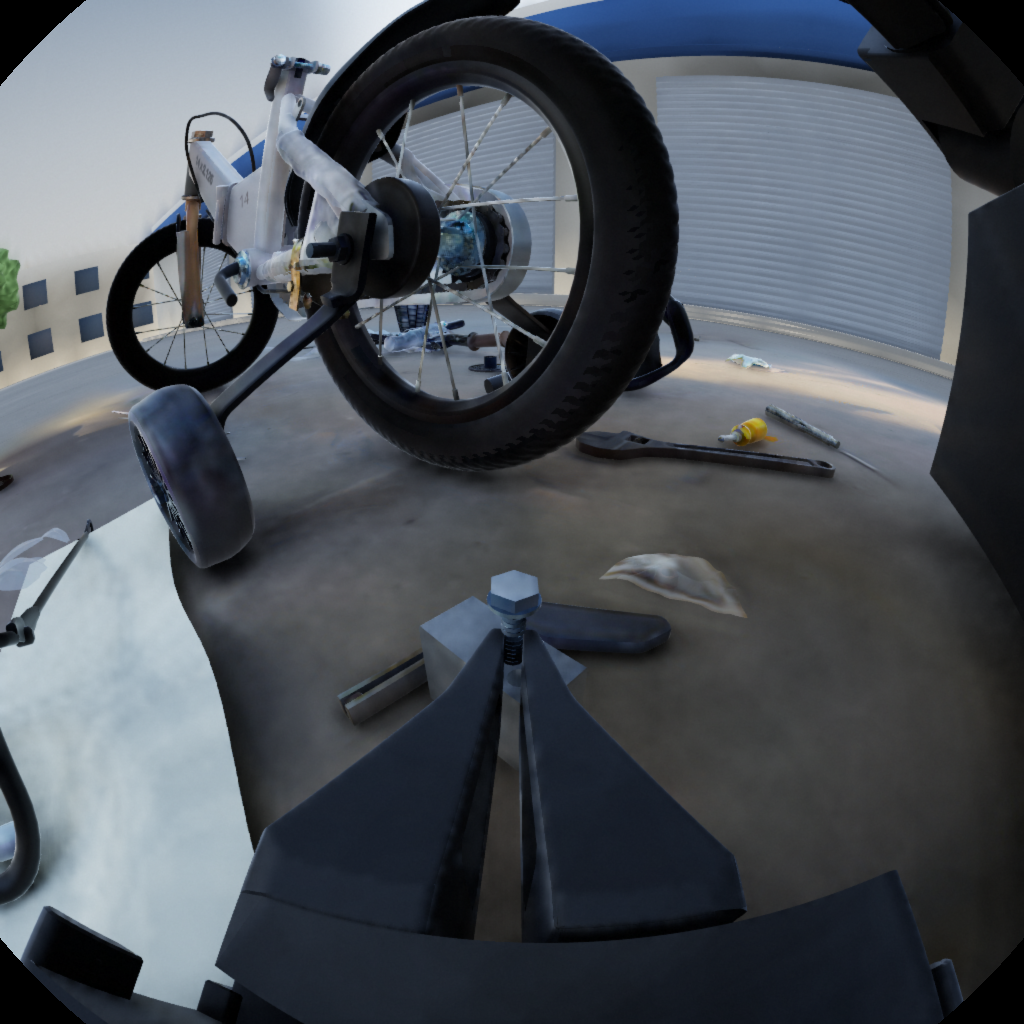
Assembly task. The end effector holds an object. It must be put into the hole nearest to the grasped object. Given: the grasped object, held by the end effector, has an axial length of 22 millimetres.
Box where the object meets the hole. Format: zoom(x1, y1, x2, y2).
zoom(430, 510, 680, 760)
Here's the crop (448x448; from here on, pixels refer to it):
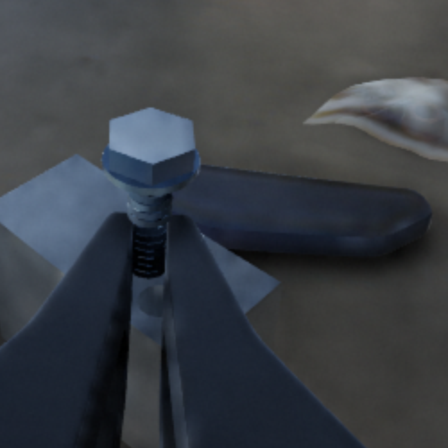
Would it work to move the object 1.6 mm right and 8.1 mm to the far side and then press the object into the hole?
Yes. It's already straight, so go ahead.
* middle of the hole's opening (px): (158, 300)
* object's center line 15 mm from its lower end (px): (150, 177)
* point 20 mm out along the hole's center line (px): (160, 205)
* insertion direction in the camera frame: [0.00, 0.89, 0.46]
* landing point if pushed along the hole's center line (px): (147, 340)
